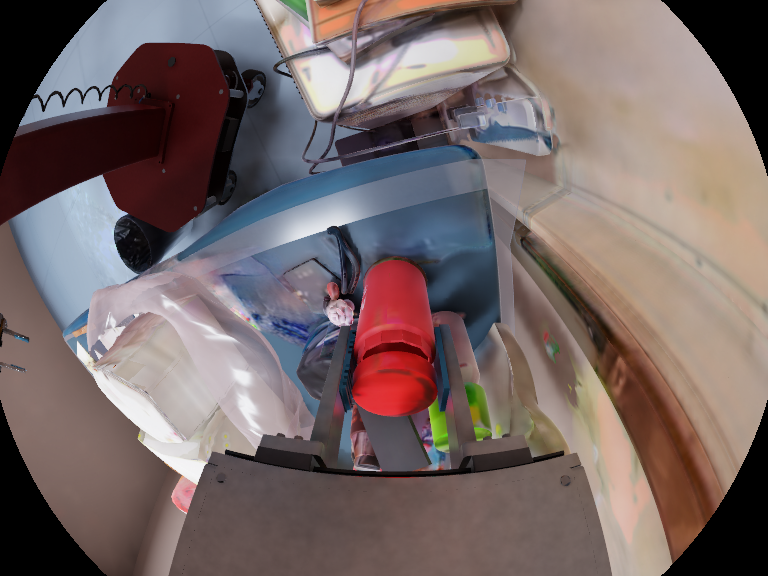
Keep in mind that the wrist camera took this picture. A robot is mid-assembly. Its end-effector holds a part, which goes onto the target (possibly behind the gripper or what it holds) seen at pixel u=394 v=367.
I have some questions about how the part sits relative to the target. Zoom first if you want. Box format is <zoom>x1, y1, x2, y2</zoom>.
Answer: <zoom>330, 290, 480, 440</zoom>
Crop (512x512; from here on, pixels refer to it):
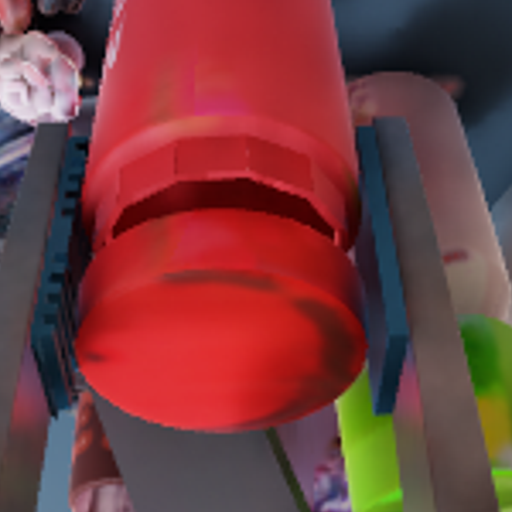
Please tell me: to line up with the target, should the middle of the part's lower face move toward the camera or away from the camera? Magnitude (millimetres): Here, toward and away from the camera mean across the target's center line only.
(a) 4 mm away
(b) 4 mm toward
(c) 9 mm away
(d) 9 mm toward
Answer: d
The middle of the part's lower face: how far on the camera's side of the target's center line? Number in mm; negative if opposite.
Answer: -9
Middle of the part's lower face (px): [221, 303]
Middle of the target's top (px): [221, 263]
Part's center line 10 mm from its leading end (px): [221, 351]
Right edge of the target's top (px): [350, 262]
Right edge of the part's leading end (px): [364, 302]
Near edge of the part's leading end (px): [222, 205]
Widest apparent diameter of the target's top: 255 px
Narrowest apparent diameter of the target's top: 167 px
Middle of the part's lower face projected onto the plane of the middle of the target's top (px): [222, 299]
